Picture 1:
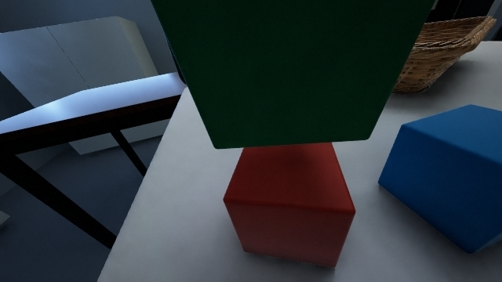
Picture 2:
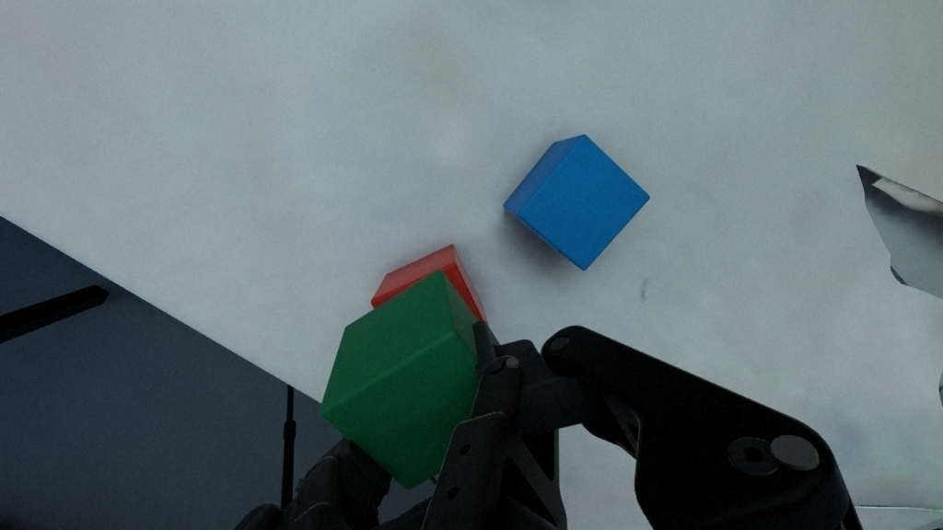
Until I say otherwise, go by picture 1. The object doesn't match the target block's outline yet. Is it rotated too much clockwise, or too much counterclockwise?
It's rotated too much counterclockwise.

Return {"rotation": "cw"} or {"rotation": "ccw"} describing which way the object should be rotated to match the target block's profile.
{"rotation": "cw"}

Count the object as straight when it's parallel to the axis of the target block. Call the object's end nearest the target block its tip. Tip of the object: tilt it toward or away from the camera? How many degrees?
Toward, 9°

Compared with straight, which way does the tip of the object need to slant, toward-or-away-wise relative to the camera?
Toward the camera

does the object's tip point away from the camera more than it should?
yes

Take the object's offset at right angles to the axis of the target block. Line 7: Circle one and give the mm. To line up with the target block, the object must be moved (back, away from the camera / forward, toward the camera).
Forward, toward the camera, 6 mm

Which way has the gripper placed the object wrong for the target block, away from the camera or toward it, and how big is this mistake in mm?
Away from the camera, 6 mm.

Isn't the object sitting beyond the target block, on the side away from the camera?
Yes
